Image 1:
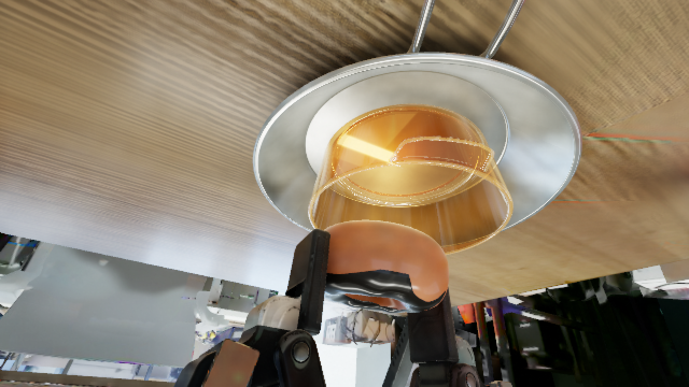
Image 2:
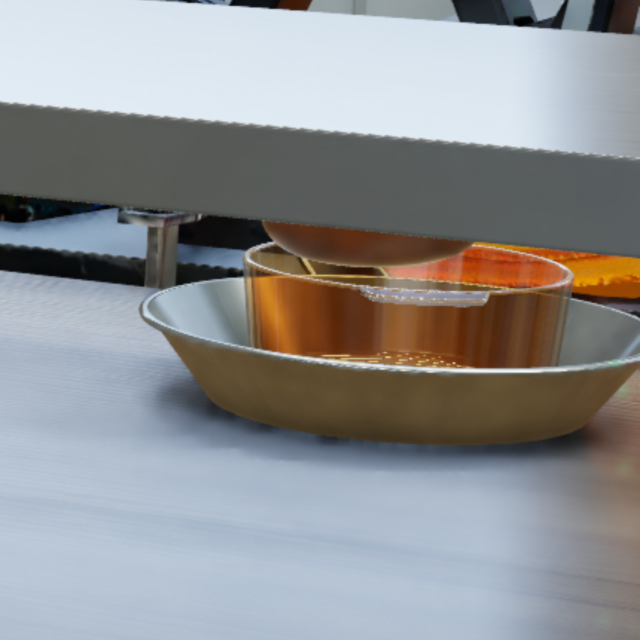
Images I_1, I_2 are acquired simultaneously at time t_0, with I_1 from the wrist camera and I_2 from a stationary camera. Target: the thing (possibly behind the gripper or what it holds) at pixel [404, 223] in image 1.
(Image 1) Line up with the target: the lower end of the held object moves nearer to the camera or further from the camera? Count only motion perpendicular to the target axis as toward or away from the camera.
nearer
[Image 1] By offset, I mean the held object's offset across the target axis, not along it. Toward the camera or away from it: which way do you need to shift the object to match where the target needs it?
Toward
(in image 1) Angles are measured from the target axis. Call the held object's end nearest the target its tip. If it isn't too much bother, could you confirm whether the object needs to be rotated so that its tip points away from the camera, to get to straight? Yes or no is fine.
Yes
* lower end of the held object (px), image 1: (377, 237)
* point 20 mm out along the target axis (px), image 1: (406, 267)
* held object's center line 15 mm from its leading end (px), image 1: (374, 271)
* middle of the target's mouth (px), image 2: (407, 263)
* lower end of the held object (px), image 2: (370, 247)
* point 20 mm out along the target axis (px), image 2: (411, 188)
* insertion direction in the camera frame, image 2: [-0.03, 0.99, 0.12]
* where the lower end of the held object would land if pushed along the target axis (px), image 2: (369, 266)
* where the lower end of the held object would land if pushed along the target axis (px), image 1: (377, 227)
